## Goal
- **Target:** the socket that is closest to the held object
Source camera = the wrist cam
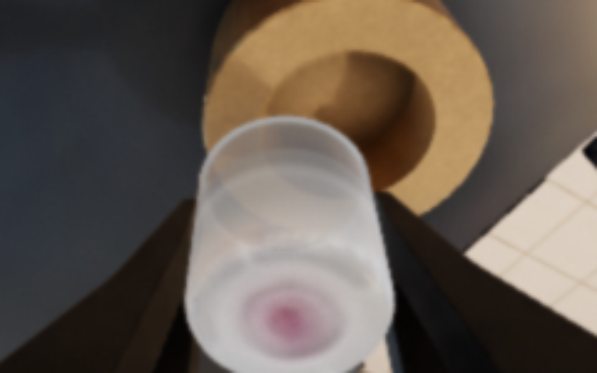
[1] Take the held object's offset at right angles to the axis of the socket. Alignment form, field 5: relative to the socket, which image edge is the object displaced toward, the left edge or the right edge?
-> Left edge
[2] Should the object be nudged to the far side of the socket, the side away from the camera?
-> No
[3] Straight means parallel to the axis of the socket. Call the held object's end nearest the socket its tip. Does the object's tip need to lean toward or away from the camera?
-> It needs to lean toward the camera.
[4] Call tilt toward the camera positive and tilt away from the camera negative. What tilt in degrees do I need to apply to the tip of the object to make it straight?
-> +4°
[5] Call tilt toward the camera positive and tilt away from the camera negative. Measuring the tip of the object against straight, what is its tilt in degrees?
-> -4°
